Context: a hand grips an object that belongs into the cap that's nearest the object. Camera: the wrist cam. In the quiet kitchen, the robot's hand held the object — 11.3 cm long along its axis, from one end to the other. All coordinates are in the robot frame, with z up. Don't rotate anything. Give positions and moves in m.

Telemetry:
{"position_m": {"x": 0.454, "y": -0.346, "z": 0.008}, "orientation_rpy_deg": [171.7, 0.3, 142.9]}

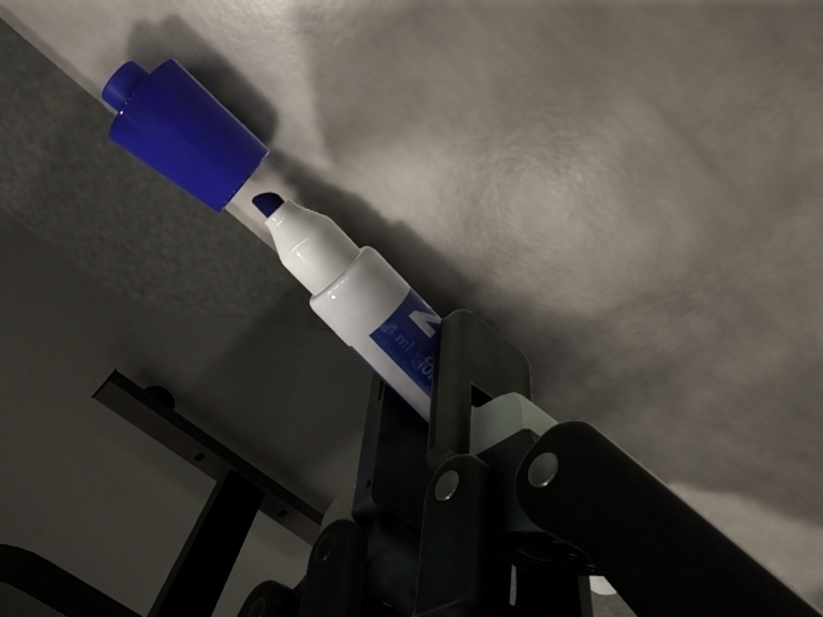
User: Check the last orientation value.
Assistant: [171.7, 0.3, 142.9]
